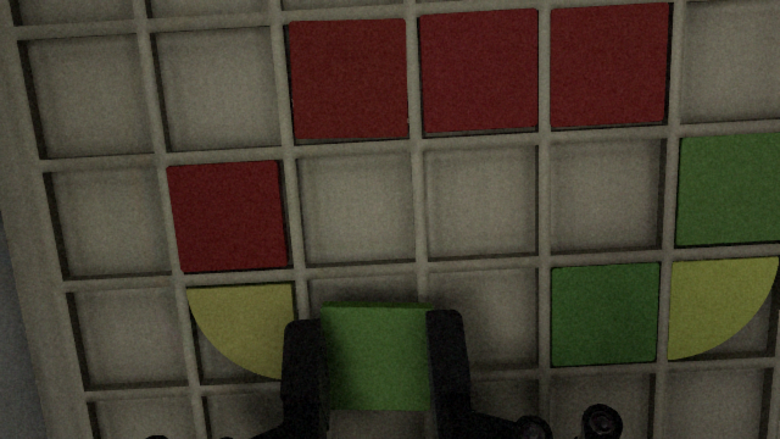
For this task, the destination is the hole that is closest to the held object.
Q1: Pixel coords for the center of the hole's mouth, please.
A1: (365, 328)
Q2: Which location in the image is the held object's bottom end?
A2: (376, 353)
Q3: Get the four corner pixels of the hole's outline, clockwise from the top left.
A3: (306, 279), (417, 273), (422, 375), (315, 380)
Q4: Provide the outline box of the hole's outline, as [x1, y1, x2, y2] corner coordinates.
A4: [306, 273, 422, 380]
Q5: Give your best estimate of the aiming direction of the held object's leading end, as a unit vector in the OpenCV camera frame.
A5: [-0.01, -0.24, 0.97]
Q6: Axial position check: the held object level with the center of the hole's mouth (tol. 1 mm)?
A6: No
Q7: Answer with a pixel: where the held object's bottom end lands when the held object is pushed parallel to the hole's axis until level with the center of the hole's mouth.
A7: (377, 339)
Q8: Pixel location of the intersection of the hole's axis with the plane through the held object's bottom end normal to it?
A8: (364, 341)
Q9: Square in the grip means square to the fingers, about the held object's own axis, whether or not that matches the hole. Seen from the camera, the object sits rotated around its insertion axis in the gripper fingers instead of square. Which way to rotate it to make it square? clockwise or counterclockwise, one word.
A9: counterclockwise
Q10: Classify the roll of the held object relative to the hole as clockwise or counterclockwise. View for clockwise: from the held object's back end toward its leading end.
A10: Clockwise
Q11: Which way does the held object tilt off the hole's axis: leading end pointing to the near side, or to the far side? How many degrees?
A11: 0.0°
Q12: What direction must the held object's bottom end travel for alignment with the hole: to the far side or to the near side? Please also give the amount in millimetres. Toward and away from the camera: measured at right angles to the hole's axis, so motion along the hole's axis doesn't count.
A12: Near side, 3 mm
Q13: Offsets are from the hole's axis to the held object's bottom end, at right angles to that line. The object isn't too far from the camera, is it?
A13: Yes, it is.
